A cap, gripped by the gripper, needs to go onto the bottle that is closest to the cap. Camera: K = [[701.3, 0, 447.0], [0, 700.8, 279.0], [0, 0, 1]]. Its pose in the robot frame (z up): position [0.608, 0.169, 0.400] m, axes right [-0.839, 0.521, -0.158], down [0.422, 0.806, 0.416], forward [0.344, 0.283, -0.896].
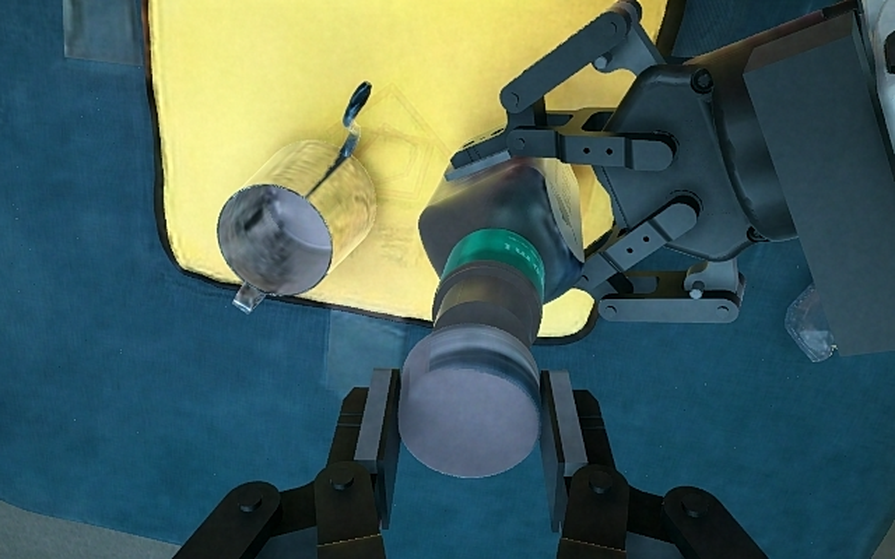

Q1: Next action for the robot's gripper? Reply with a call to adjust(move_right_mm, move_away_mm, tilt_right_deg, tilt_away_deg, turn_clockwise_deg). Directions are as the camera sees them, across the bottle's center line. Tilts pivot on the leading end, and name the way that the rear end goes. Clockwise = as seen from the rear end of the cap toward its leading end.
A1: adjust(0.5, 0.5, -8, -3, 0)
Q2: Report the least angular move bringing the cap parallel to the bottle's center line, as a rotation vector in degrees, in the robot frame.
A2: [7, 4, 0]
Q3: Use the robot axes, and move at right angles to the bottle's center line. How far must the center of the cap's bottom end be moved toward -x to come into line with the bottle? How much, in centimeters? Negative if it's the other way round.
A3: +0.01
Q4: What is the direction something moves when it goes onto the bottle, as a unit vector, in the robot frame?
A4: [0.00, 0.00, -1.00]
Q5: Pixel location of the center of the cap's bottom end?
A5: (470, 379)
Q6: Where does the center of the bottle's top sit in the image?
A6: (479, 346)
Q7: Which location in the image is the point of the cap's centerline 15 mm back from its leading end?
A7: (469, 413)
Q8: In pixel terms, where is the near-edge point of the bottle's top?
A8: (490, 302)
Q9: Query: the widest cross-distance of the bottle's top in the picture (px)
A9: 100 px
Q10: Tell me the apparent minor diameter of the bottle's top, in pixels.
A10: 86 px
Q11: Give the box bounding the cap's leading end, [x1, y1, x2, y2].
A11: [402, 322, 538, 432]
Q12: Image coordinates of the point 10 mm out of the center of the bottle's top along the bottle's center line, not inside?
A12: (475, 362)
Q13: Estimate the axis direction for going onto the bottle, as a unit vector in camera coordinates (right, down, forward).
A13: [0.16, -0.42, 0.90]
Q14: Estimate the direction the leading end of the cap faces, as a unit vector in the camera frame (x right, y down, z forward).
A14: [0.03, -0.49, 0.87]
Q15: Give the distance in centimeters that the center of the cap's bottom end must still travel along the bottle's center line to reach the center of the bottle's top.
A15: 2.05 cm
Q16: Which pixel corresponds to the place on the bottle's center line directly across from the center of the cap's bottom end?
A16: (471, 381)
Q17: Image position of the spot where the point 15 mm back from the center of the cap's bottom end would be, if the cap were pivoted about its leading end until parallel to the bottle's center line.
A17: (462, 410)
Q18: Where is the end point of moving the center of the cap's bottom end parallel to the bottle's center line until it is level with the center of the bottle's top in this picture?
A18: (478, 344)
